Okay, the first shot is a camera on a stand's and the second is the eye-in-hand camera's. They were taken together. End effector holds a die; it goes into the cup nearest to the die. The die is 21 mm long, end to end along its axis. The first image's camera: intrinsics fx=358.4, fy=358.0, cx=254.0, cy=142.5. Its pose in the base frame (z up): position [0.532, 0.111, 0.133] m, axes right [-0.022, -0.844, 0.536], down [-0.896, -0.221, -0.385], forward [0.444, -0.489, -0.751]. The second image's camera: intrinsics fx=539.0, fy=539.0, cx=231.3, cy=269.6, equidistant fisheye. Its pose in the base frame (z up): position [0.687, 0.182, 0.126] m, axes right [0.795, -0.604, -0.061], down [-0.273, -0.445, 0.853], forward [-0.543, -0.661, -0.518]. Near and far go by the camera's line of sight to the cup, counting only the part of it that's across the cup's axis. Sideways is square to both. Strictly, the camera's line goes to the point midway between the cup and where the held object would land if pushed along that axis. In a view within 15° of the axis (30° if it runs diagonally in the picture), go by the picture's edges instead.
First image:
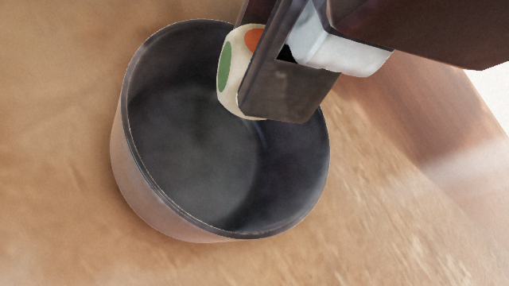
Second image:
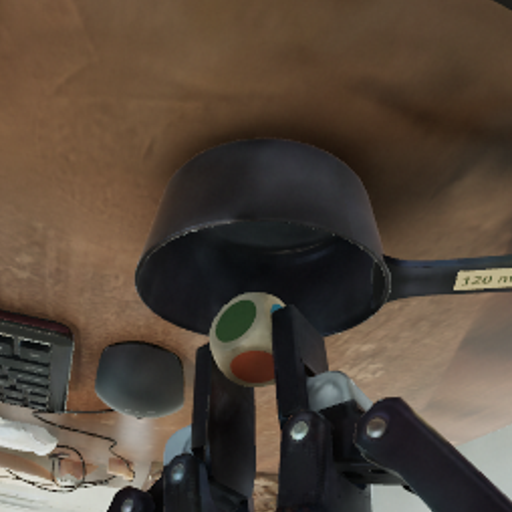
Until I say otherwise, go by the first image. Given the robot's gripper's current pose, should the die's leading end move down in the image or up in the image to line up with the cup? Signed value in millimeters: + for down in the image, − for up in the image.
+4
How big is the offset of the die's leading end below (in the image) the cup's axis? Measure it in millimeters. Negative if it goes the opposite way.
-4
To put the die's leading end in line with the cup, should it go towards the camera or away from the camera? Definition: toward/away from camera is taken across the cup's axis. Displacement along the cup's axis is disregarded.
away
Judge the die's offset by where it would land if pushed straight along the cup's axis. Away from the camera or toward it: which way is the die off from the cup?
toward
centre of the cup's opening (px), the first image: (241, 117)
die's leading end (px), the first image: (247, 97)
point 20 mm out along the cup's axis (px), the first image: (274, 89)
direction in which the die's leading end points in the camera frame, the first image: [-0.31, 0.60, 0.74]
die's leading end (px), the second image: (256, 315)
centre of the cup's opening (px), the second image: (261, 292)
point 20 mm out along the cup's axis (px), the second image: (259, 348)
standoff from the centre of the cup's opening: 10 mm
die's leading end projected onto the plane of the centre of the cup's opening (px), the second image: (257, 286)
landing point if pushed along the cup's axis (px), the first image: (231, 111)
